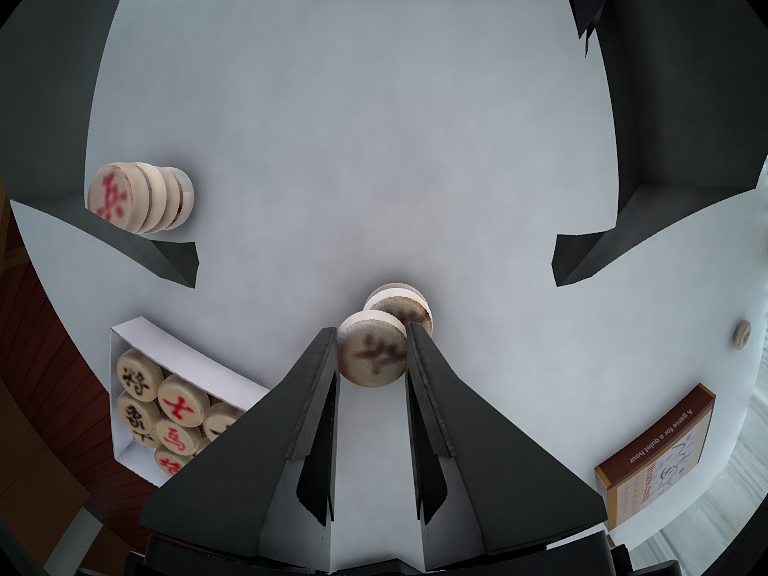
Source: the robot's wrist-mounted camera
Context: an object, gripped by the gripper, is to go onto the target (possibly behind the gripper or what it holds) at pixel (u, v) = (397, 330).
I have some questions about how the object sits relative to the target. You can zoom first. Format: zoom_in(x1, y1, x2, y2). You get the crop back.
zoom_in(280, 270, 480, 470)
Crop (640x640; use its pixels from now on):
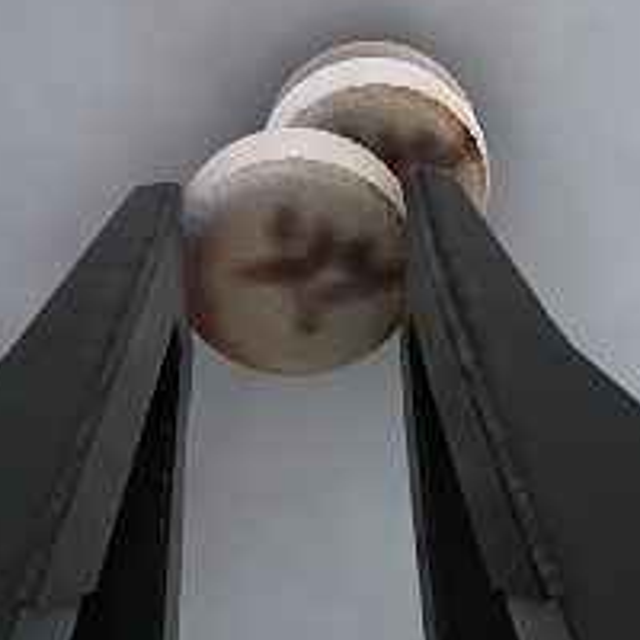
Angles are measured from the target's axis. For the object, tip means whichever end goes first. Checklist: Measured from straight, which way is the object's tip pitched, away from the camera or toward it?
The tip is pitched 3° away from the camera.
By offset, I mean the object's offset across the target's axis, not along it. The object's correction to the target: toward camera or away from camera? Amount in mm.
Toward camera, 3.7 mm.
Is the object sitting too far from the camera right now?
Yes
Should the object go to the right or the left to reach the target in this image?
The right
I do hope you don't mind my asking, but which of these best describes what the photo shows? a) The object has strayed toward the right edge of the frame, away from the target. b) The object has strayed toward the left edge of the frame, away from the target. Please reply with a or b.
b
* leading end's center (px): [295, 235]
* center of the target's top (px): [375, 192]
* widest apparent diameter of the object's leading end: 235 px
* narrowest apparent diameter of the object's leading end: 212 px
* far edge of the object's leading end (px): [304, 336]
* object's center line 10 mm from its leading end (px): [294, 275]
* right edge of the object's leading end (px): [412, 226]
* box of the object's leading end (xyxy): [177, 123, 412, 337]
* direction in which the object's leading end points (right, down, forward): [-0.03, -0.25, 0.97]
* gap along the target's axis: 1.7 mm
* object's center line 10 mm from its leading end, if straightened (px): [294, 280]
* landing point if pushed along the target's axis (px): [295, 228]
